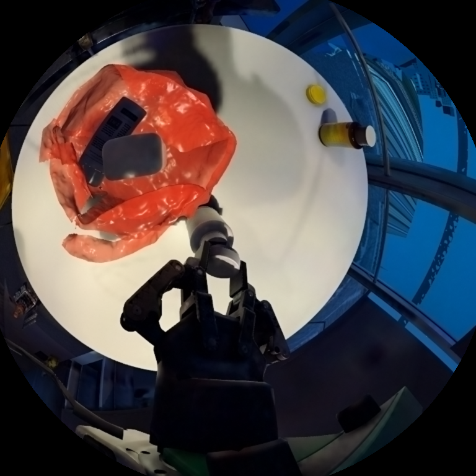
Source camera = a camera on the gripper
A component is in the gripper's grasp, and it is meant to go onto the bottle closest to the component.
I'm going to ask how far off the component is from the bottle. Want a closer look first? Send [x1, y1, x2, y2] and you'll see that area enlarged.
[180, 210, 280, 310]
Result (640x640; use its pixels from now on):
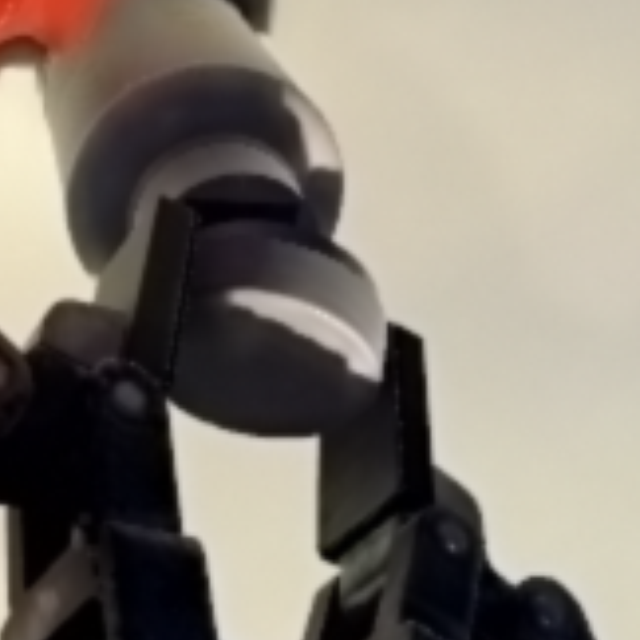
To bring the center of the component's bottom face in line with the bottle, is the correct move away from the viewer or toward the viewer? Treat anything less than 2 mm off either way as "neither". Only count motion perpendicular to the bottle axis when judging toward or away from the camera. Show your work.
Leading end at [271, 295], bottle at [234, 255]
Gap along the axis ≈ 14.8 mm
Pushed straight on, it lands at [249, 254]
Its miss has a component of 6.0 px away from the viewer
Scale that way ≈ 4.83 px/mm
Offset = 6.0 / 4.83 = 1.2 mm
Answer: neither
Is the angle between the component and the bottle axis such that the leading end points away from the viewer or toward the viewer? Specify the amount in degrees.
Toward, 10°
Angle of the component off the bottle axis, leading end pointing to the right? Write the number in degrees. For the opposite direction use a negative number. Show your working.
Leading end at [271, 295]
10 mm back along its center line: [261, 343]
If it were straight, that would be at [287, 327]
The difference has a component of 30.8 px to the left
At about 6.24 px/mm, that's 30.8 / 6.24 = 4.9 mm
Its back end leans asin(4.9 / 10) = 29° that way, so its leading end points to the right
Answer: 29
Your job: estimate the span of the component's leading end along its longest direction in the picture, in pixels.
216 px
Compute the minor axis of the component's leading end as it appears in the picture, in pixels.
136 px
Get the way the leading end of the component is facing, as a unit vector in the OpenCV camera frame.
[0.10, -0.69, 0.71]
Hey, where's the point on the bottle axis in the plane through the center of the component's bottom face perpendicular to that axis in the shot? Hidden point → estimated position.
[254, 297]
